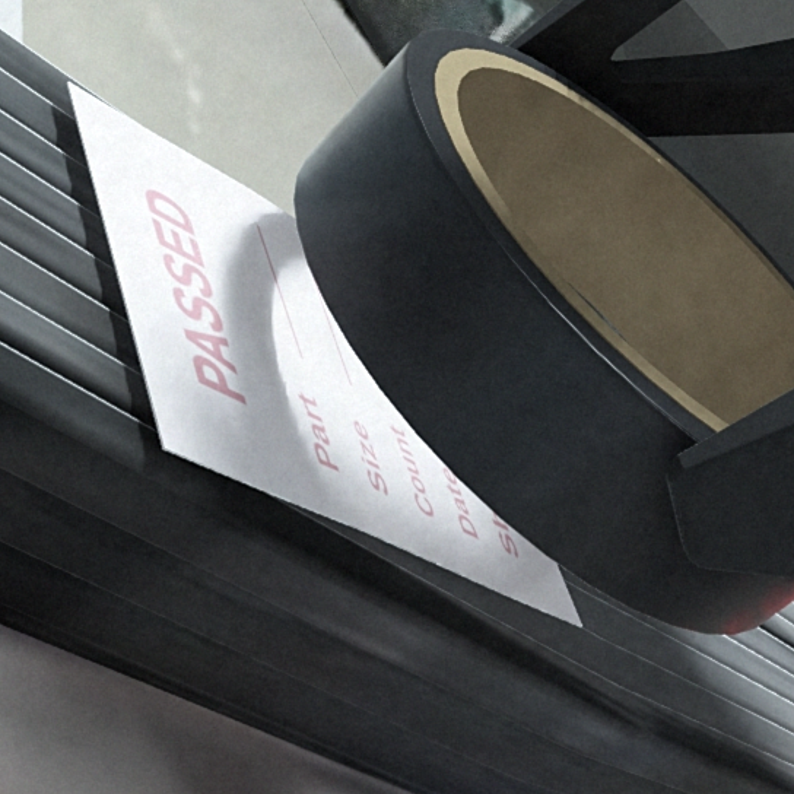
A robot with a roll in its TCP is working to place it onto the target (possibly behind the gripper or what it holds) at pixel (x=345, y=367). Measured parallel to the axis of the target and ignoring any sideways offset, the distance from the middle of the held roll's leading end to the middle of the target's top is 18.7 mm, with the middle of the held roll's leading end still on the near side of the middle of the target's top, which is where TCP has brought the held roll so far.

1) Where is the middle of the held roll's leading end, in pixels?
(540, 370)
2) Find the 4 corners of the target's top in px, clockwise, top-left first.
(71, 74), (461, 316), (586, 626), (165, 446)
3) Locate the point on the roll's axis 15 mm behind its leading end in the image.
(621, 295)
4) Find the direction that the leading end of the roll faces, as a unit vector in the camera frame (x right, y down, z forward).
[-0.57, 0.65, 0.51]
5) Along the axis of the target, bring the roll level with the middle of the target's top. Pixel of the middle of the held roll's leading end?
(427, 439)
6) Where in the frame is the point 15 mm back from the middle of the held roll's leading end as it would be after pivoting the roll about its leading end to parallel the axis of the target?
(636, 309)
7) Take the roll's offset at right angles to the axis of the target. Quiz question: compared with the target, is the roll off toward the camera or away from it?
Away from it
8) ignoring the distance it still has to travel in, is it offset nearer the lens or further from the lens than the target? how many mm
further from the lens, 11 mm
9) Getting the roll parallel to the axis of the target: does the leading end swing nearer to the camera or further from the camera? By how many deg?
4° nearer
